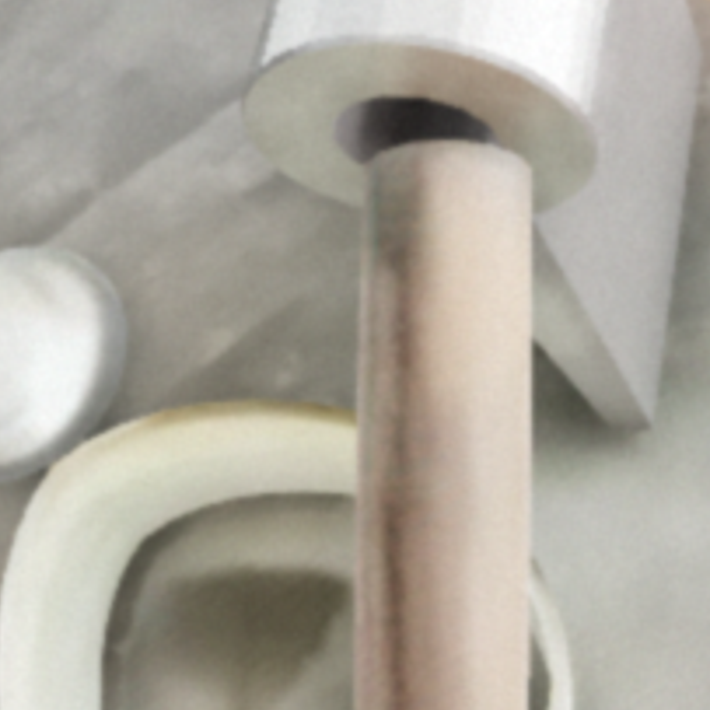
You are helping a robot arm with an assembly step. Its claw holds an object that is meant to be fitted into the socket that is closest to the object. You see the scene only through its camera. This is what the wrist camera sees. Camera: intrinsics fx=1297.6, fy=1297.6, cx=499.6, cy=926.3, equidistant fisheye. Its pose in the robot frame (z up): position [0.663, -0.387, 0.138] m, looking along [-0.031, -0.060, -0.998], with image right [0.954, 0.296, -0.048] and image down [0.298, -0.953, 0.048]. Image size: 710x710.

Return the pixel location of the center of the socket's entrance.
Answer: [417, 141]
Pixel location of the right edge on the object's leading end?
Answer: [531, 177]
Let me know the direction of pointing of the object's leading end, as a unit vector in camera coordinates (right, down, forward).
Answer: [0.01, -0.98, -0.17]
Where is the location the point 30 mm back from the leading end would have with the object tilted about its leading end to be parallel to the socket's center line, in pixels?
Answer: [368, 600]
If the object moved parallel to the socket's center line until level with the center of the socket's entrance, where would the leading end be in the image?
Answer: [456, 125]
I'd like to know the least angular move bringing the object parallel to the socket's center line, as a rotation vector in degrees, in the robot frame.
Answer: [-7, -1, -8]
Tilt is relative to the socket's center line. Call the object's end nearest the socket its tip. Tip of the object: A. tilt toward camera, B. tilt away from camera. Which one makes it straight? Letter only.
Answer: B
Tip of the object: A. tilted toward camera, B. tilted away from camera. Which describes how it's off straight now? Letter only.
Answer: A
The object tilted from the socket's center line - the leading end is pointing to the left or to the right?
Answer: Left
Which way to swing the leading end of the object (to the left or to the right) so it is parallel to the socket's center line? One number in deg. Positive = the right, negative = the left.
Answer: +9.1
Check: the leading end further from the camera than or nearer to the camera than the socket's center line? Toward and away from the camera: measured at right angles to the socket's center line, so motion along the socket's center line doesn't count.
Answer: Nearer
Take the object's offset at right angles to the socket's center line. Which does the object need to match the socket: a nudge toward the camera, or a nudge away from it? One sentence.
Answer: It needs a nudge away from the camera.
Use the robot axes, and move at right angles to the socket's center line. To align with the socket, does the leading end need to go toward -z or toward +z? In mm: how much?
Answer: -z, 2.7 mm
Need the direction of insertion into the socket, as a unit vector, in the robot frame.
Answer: [-0.15, 0.99, 0.00]
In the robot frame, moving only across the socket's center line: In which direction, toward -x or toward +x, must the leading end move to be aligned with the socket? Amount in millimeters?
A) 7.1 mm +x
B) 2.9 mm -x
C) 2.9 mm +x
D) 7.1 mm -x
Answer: B
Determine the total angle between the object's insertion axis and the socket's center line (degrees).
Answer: 10.7°
